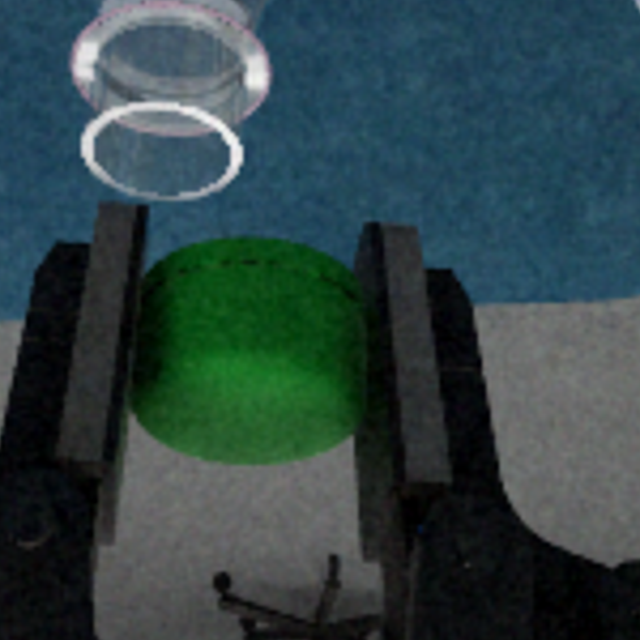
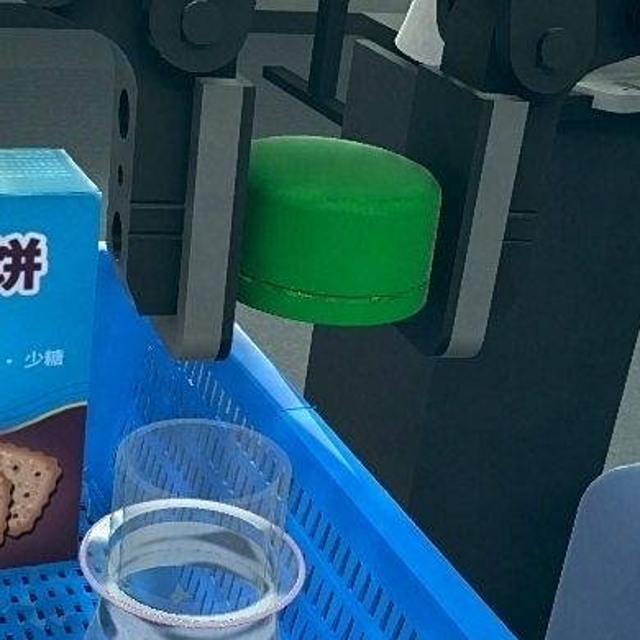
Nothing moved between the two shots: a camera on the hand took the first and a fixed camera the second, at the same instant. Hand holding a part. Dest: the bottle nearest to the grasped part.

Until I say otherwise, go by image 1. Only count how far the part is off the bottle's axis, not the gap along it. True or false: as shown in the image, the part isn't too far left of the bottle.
True
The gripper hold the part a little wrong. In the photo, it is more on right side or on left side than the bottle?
Right side
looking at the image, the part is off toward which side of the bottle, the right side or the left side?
the right side
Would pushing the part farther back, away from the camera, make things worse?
No
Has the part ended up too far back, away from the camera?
No
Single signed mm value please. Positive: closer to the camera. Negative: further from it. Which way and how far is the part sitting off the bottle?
3.2
